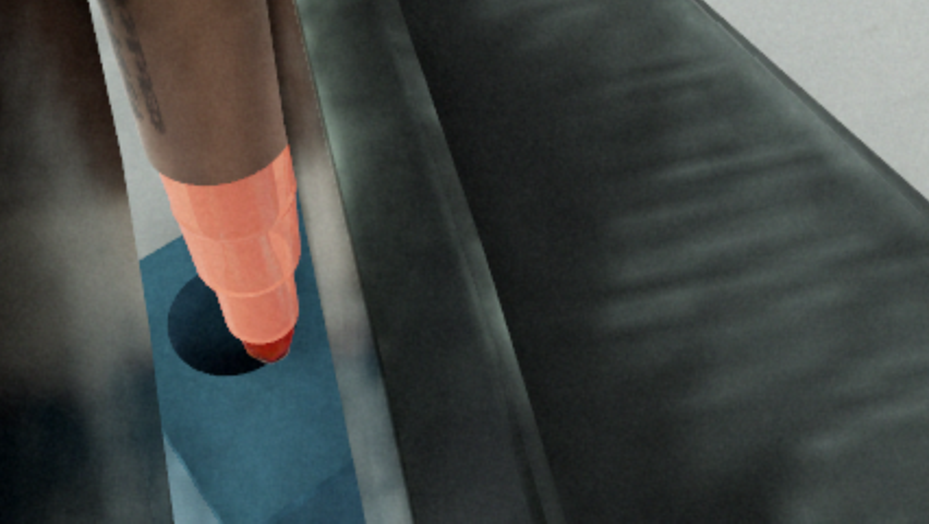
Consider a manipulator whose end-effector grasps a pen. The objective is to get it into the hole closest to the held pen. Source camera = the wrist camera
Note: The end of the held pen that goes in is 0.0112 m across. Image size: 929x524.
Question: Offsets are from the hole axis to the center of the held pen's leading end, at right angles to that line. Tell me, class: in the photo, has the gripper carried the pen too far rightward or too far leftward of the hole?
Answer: It has carried it too far rightward.
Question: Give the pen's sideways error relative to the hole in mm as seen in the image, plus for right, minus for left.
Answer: +2.7 mm
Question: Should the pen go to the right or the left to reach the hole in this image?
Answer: The left
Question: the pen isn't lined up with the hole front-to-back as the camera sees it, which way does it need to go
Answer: back, away from the camera
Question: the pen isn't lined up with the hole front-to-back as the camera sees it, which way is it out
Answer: forward, toward the camera
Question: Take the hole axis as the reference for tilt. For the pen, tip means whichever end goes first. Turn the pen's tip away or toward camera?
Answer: away
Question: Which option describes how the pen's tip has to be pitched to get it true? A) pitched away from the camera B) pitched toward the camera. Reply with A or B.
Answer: A
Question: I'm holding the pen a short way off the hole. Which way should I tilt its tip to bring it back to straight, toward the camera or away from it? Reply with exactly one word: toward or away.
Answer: away
